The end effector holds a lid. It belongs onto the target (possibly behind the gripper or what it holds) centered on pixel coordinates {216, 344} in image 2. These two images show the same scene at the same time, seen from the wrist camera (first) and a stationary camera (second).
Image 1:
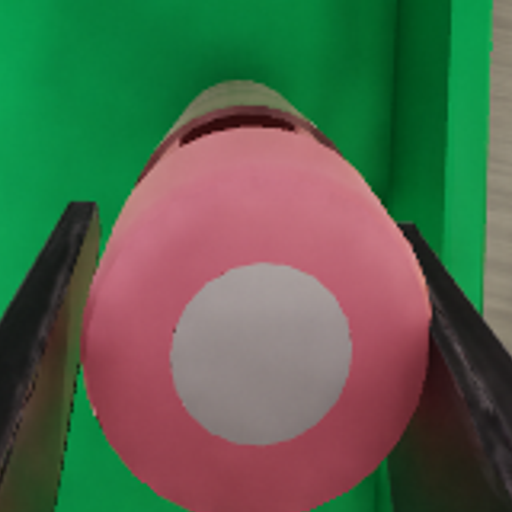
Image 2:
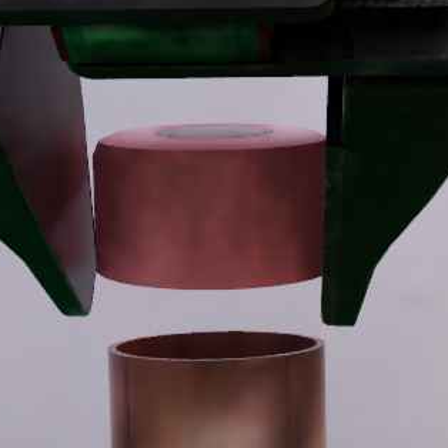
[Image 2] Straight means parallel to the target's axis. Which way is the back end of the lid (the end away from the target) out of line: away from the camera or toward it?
Toward it

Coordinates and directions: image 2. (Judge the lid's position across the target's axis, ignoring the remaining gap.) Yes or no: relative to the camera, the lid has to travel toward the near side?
No

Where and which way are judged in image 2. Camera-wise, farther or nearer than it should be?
Nearer
